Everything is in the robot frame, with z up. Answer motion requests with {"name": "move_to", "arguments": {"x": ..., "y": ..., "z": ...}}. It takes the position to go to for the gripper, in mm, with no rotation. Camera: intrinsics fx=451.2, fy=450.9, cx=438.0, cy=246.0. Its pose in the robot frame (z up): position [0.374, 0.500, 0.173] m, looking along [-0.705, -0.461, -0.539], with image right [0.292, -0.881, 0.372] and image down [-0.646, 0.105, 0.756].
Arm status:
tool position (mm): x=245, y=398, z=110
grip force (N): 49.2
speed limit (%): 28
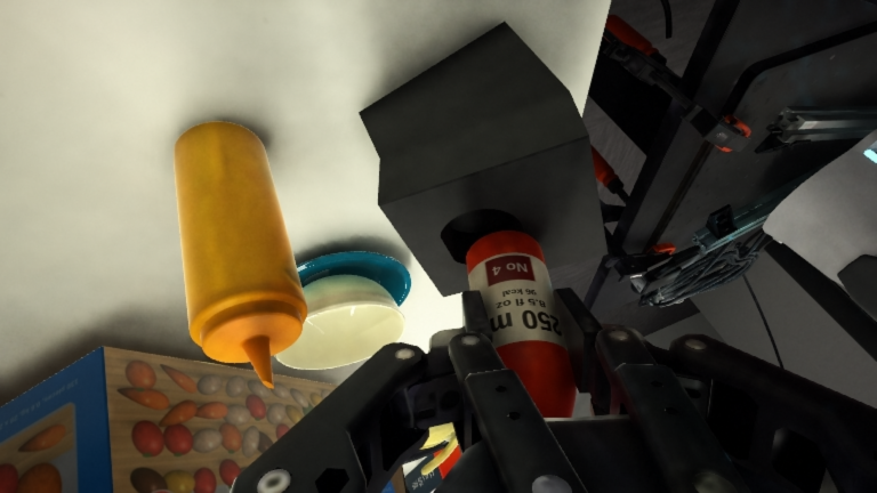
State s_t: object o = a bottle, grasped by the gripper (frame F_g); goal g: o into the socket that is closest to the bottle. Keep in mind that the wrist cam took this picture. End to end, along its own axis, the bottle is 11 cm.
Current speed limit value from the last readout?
28%
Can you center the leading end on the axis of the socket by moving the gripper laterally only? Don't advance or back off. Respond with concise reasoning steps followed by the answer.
Now at x=245, y=398, z=110
Move by x=4, y=10, z=-3
x: 245 + 4 = 249
y: 398 + 10 = 408
z: 110 - 3 = 107
=> {"name": "move_to", "arguments": {"x": 249, "y": 408, "z": 107}}
